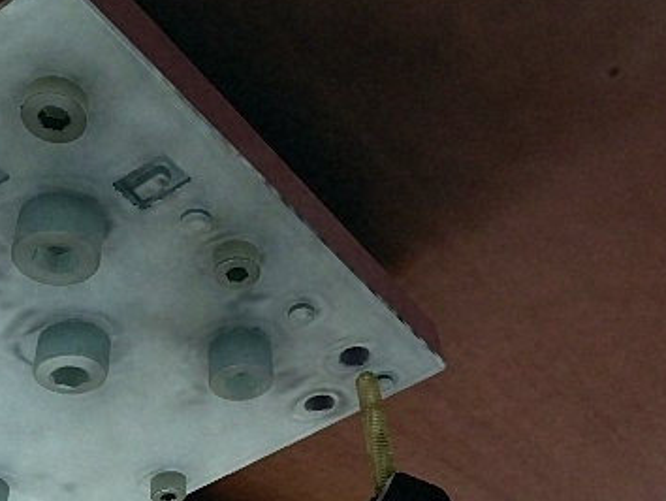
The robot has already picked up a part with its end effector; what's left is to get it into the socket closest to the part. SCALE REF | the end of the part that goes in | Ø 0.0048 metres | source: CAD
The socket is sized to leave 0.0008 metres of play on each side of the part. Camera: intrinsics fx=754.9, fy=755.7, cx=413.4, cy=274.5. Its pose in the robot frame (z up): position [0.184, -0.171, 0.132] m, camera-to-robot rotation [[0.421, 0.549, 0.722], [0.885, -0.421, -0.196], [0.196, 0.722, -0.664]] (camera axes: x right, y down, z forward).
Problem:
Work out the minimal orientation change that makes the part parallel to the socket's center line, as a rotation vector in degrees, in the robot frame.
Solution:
[0, 0, 0]
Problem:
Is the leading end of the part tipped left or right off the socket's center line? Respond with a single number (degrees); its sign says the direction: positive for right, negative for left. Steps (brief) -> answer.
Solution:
Leading end at [365, 376]
20 mm back along its center line: [381, 458]
If it were straight, that would be at [381, 458]
The difference has a component of 0.1 px right
At about 5.13 px/mm, that's 0.1 / 5.13 = 0.0 mm
Its rear end leans asin(0.0 / 20) = 0° that way
Answer: 0
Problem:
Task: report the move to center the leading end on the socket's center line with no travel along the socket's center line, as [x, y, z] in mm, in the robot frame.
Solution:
[-2.9, -0.6, 0.0]
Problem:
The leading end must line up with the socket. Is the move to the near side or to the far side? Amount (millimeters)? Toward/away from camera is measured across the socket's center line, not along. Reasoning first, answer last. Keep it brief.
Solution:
Leading end at [365, 376], socket at [354, 357]
Gap along the axis ≈ 3.7 mm
Pushed straight in, it lands at [363, 362]
Its miss has a component of 6.7 px to the far side
Scale that way ≈ 2.76 px/mm
Offset = 6.7 / 2.76 = 2.4 mm
Answer: 2.4 mm to the near side
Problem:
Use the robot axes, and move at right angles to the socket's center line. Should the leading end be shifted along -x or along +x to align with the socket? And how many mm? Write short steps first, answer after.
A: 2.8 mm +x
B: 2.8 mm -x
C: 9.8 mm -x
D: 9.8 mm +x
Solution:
Move right ≈ -1.6 mm, along [0.38, 0.93, 0.00]
Move to the far side ≈ -2.4 mm, along [0.93, -0.38, 0.00]
x: -1.6 × 0.38 + -2.4 × 0.93 = -2.8 mm
Answer: B
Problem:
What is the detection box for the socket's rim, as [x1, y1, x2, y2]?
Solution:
[339, 347, 369, 366]
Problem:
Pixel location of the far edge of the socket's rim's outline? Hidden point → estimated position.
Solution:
[356, 366]
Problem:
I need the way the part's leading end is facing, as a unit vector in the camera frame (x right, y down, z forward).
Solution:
[-0.20, -0.72, 0.67]
